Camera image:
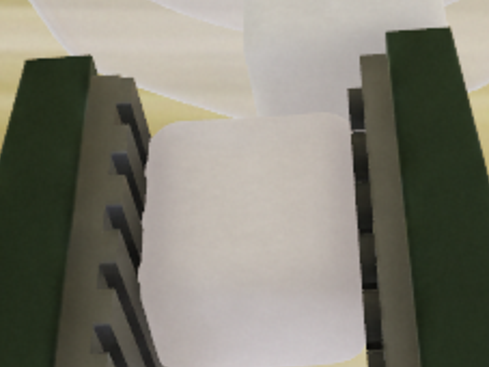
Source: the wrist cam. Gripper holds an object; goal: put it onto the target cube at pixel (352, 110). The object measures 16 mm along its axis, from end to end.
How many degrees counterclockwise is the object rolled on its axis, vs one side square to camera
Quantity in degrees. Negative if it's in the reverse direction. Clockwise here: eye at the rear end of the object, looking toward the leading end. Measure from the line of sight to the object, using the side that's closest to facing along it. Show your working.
Across its leading end, its midline runs from (158, 156) to (355, 145)
Square to the camera, that would run from (158, 152) to (354, 149)
So it's rolled about 4° counterclockwise
Answer: 4

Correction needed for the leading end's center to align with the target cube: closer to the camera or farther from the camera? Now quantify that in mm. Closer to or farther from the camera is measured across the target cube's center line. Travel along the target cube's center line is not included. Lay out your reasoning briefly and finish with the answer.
Leading end at (257, 151), target cube at (352, 110)
Gap along the axis ≈ 2.5 mm
Pushed straight on, it lands at (257, 126)
Its miss has a component of 12.8 px farther from the camera
Scale that way ≈ 7.93 px/mm
Offset = 12.8 / 7.93 = 1.6 mm
Answer: Closer, 1.6 mm
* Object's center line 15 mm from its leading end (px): (258, 325)
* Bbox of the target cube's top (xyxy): [247, 39, 445, 174]
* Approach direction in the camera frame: [-0.06, -0.71, 0.70]
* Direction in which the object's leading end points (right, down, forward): [-0.07, -0.75, 0.66]
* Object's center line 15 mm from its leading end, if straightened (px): (255, 320)
